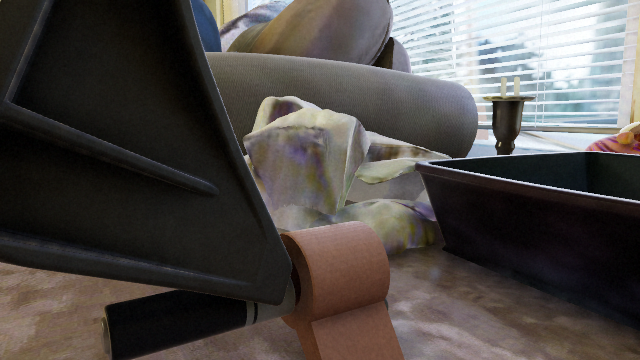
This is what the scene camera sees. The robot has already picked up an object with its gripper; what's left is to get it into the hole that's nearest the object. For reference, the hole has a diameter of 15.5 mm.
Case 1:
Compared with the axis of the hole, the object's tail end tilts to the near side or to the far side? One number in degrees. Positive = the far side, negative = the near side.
0

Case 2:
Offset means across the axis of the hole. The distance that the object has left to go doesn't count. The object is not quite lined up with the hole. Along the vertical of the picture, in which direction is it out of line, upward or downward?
Downward

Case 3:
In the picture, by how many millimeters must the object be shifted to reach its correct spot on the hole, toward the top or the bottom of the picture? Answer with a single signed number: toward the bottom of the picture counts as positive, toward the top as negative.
-2 mm

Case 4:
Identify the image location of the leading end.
x=287, y=289

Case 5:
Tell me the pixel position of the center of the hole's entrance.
x=287, y=281

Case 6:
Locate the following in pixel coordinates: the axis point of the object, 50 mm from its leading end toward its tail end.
x=105, y=336

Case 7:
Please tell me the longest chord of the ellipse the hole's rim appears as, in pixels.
52 px

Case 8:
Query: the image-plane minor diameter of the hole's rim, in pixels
23 px

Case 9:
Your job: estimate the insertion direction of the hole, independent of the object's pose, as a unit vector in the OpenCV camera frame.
[0.84, -0.08, 0.54]

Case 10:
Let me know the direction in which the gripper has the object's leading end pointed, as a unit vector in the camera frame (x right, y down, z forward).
[0.84, -0.09, 0.54]

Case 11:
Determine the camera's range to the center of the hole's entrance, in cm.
14.2 cm

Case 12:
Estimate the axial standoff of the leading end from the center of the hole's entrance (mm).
1 mm

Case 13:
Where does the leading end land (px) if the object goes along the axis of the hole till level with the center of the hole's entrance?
x=291, y=288

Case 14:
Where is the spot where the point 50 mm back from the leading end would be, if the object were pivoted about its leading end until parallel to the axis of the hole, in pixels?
x=104, y=333
